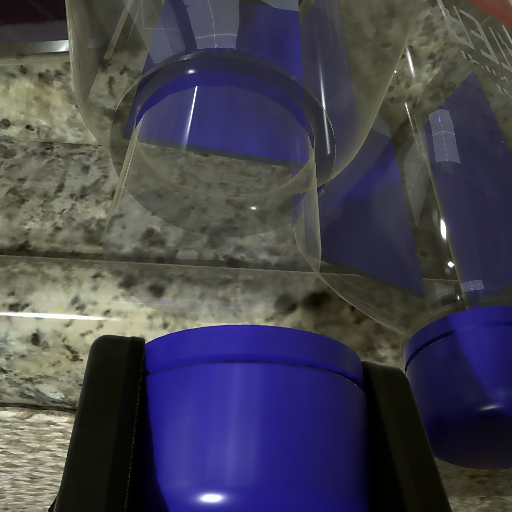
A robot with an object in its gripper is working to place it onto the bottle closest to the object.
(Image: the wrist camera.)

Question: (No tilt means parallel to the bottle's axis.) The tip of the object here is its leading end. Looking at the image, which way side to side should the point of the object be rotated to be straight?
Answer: Right
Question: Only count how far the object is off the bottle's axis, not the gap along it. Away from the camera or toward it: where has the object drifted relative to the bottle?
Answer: Away from it
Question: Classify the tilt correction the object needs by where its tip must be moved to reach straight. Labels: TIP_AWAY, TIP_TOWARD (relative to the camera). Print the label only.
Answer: TIP_AWAY
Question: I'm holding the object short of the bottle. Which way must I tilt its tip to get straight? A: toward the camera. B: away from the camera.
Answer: B
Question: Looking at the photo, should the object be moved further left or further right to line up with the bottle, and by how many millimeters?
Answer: Further left, 5 mm
